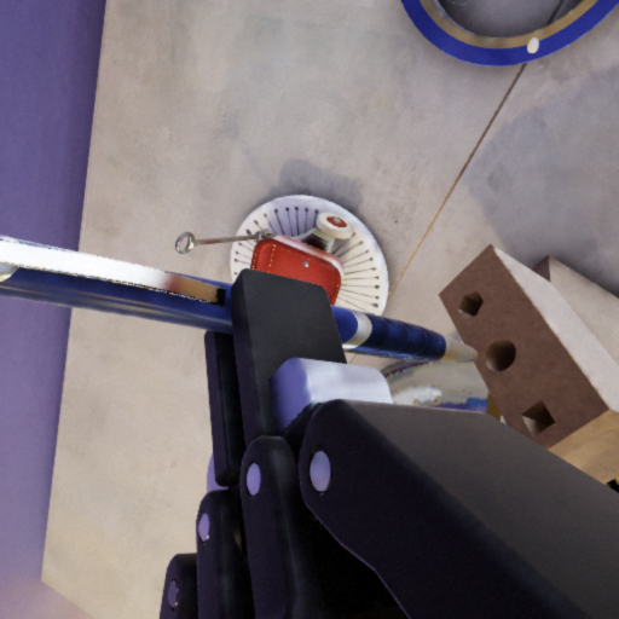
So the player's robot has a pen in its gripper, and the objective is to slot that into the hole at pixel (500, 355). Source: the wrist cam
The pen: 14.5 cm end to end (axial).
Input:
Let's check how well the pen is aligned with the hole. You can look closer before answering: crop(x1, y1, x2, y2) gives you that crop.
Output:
crop(289, 240, 619, 570)
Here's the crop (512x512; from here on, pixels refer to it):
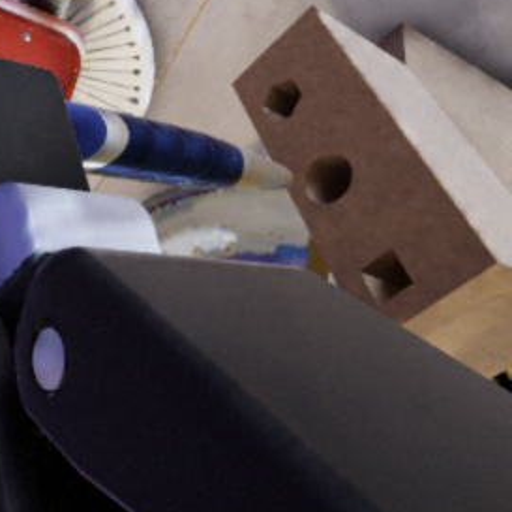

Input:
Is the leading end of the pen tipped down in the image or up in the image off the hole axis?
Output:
up

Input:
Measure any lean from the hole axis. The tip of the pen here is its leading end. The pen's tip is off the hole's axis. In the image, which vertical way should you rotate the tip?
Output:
Down

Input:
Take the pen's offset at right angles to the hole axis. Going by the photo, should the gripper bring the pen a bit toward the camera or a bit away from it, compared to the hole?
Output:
A bit away from the camera, 19.3 mm.

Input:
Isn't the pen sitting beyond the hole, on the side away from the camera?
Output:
No

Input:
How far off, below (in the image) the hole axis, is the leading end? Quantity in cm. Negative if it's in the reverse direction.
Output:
0.34
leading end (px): [287, 177]
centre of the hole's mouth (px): [327, 178]
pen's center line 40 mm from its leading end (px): [118, 145]
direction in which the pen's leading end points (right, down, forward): [0.86, 0.17, 0.48]
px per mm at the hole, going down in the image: 4.3
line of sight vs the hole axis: 40 degrees
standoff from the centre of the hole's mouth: 3.31 cm
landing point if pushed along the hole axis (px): [388, 224]
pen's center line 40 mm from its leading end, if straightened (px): [130, 104]
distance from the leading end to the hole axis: 1.96 cm
